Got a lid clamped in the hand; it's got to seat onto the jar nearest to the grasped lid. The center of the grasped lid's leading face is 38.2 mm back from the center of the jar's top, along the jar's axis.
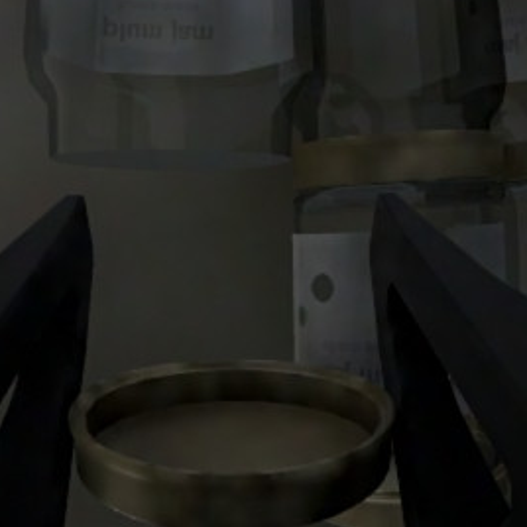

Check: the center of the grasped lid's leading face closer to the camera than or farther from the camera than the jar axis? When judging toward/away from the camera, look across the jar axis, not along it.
Closer
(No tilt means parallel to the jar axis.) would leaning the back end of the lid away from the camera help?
no
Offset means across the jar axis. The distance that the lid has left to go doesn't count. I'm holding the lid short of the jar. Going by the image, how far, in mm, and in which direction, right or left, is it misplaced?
9.6 mm, right
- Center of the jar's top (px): (169, 162)
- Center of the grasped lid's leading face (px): (232, 405)
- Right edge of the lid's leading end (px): (392, 395)
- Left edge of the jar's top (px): (49, 159)
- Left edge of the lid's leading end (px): (69, 403)
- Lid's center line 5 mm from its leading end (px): (232, 435)
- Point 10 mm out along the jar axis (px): (169, 220)
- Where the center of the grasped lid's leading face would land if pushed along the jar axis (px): (230, 153)
